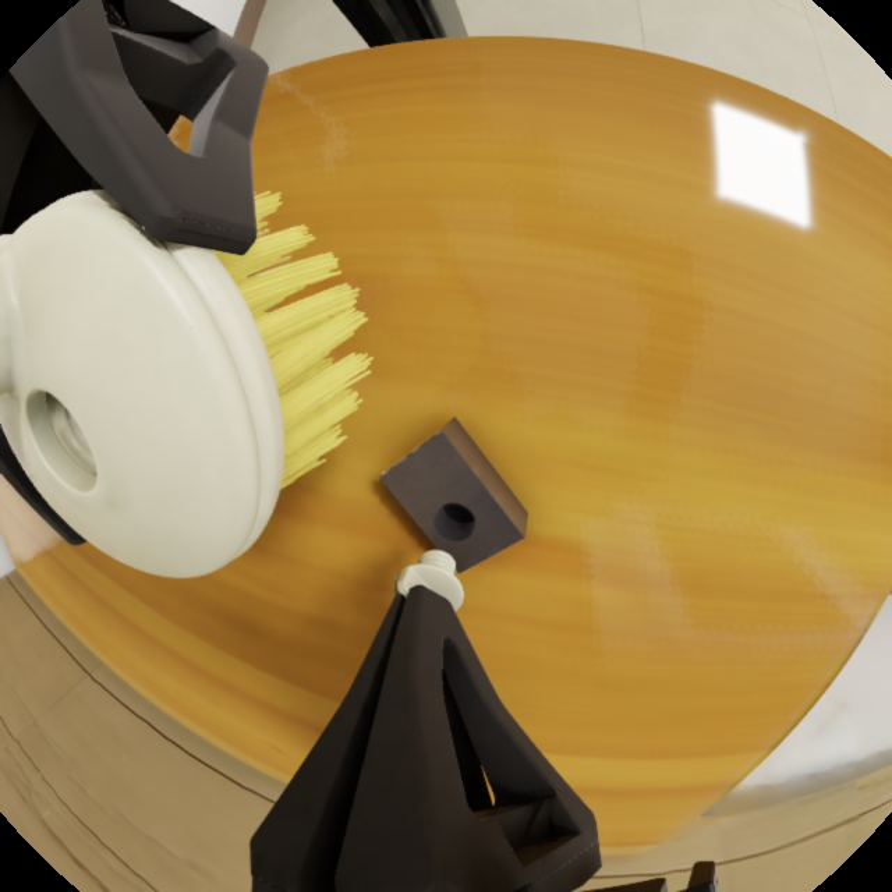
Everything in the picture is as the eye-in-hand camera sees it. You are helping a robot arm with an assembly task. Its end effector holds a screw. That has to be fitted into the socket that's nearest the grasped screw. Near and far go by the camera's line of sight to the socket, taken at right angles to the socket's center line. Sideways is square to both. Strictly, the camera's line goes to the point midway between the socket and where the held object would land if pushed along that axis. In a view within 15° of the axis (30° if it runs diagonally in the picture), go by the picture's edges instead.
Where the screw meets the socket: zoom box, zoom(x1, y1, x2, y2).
zoom(380, 470, 520, 610)
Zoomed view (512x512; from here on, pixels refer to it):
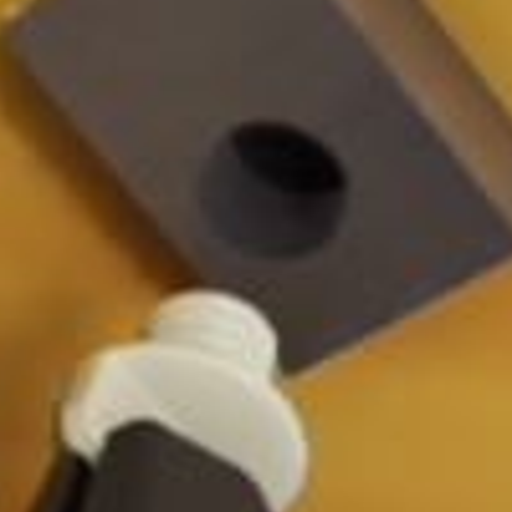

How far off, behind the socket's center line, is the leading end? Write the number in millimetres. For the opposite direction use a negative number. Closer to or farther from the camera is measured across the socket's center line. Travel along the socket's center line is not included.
6

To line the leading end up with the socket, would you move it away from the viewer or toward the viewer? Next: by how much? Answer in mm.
6 mm toward

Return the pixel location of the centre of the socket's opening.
[270, 192]

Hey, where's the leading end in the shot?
[212, 337]

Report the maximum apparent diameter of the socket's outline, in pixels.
157

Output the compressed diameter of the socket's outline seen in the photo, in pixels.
134

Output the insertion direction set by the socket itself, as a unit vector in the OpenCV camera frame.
[0.23, -0.28, 0.93]

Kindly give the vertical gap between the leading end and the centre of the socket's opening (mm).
17

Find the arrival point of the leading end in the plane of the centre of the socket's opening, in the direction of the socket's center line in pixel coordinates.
[257, 243]

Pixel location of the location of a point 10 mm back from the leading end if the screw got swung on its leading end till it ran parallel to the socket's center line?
[181, 402]
